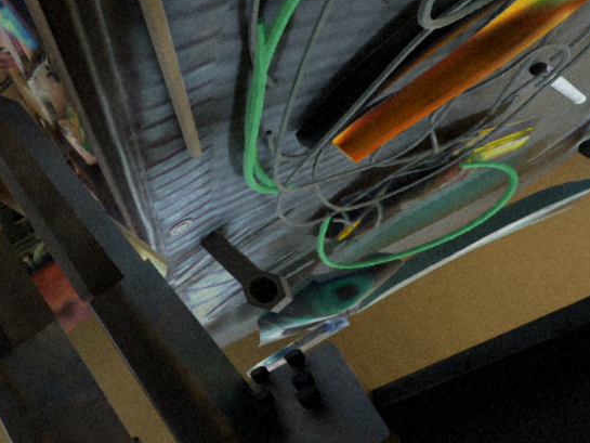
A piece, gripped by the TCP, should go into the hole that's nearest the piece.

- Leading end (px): (150, 270)
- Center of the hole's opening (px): (262, 289)
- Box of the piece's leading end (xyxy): [133, 253, 167, 288]
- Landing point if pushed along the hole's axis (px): (239, 295)
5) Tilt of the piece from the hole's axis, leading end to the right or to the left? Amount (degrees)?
Unclear from this view: probably between 20° left and 26° right. I'd look again from closer, or from another side.
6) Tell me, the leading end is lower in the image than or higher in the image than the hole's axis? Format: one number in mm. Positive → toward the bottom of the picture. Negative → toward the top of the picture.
3.0
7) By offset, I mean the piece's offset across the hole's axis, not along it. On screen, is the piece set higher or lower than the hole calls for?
lower
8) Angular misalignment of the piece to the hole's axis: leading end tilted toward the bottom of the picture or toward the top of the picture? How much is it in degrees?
Unclear from this view: probably between 16° up and 29° down. A closer look or another angle would help.
